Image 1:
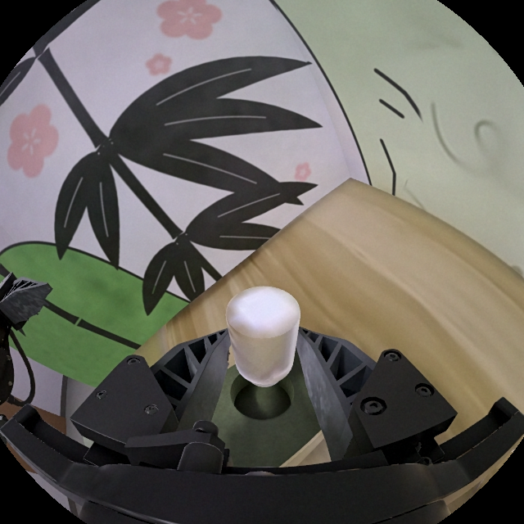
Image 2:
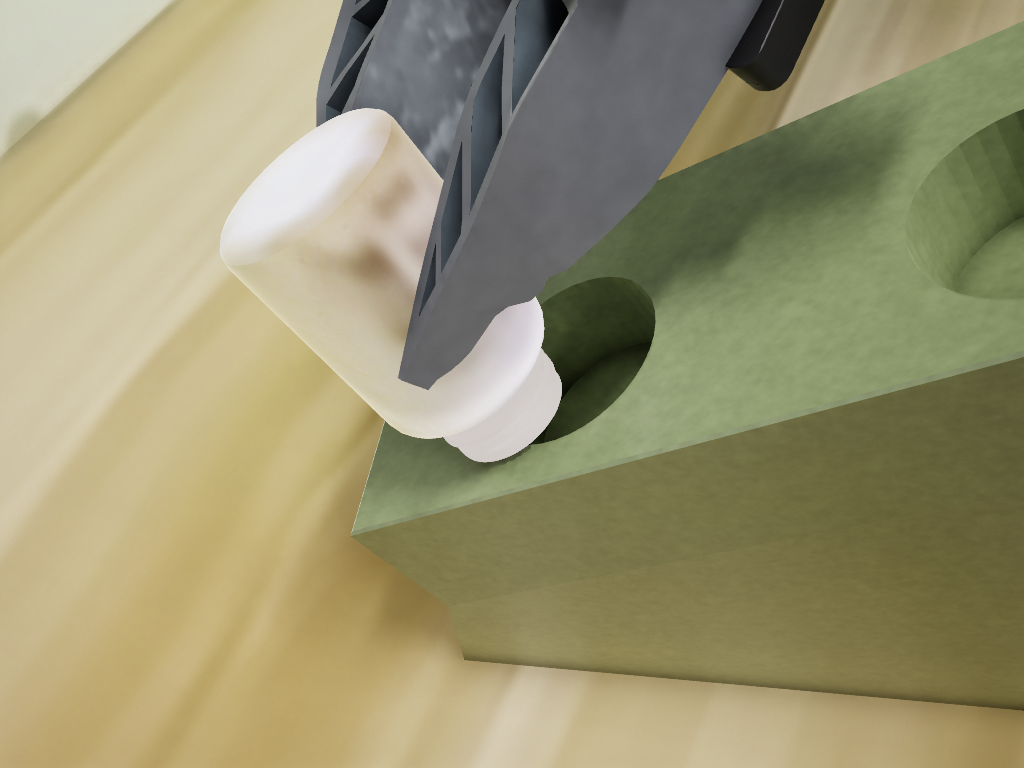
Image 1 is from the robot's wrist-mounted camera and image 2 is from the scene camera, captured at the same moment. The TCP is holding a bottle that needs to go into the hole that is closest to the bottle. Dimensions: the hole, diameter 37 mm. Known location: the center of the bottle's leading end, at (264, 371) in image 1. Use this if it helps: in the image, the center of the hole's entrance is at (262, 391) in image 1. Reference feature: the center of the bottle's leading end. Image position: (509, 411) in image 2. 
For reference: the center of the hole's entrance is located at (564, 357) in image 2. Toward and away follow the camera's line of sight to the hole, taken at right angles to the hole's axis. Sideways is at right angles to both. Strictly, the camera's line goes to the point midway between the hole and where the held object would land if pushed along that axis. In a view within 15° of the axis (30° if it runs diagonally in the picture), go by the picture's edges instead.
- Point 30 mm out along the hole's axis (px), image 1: (261, 363)
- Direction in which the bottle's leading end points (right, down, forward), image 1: [0.02, 0.85, 0.53]
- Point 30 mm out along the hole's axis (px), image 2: (461, 247)
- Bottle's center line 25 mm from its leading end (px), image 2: (425, 319)
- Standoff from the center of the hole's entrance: 0.8 mm
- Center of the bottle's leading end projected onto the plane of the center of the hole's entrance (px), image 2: (511, 414)
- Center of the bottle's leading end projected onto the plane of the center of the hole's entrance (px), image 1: (264, 372)
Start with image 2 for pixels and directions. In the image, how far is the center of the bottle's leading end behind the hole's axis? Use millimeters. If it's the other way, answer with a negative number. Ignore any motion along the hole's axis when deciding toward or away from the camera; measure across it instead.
-0.8
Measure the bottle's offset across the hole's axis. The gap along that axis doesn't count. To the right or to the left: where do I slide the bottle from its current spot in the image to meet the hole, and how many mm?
To the right, 13.8 mm
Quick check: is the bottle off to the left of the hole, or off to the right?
It's off to the left.
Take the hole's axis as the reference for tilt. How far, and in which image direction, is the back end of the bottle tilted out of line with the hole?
3° to the right
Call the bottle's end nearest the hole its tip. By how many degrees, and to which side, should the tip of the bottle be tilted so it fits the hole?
3° to the right
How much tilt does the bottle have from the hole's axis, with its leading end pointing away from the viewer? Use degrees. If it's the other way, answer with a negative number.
0
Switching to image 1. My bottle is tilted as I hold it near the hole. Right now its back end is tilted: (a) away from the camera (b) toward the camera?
b
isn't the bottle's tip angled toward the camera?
no
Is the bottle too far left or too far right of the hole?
right
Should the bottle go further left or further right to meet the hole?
left
